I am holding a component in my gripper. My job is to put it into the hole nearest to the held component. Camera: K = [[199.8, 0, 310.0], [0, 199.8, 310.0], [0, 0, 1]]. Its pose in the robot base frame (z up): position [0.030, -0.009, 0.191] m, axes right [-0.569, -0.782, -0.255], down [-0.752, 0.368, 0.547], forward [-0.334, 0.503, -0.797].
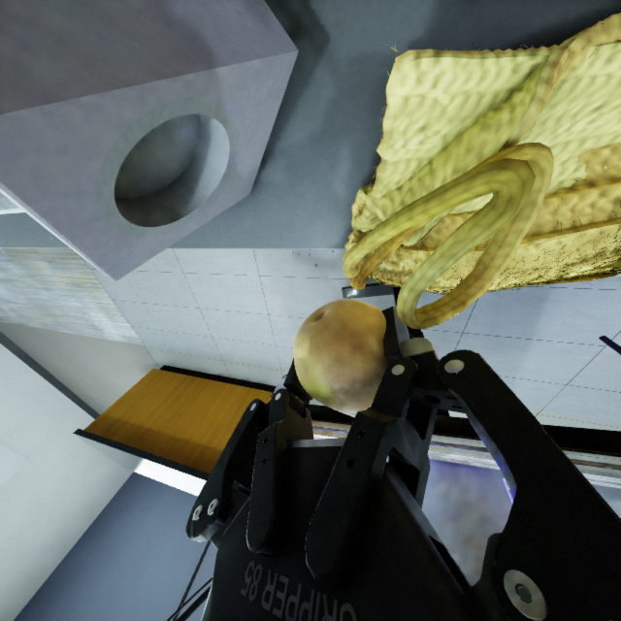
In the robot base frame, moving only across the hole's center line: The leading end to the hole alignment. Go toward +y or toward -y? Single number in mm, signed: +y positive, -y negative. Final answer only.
5
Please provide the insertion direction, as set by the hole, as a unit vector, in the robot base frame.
[0.99, 0.15, 0.00]
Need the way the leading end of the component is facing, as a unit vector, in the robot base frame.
[1.00, 0.06, -0.06]
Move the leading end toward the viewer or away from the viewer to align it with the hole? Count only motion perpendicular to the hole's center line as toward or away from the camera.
Away
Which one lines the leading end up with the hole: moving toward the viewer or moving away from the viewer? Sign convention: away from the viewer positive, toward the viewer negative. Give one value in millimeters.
8
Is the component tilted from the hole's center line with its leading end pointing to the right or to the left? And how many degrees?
Right, 6°
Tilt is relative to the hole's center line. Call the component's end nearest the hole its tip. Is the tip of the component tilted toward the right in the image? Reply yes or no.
yes
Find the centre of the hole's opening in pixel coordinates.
[181, 180]
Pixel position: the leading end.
[316, 315]
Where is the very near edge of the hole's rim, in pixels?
[139, 138]
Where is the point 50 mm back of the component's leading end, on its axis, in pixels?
[361, 372]
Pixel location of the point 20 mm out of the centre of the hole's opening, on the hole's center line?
[213, 212]
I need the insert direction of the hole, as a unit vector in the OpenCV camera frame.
[-0.68, -0.69, -0.25]
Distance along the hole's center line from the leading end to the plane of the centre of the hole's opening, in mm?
99 mm
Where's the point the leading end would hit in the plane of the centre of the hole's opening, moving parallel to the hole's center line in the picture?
[174, 171]
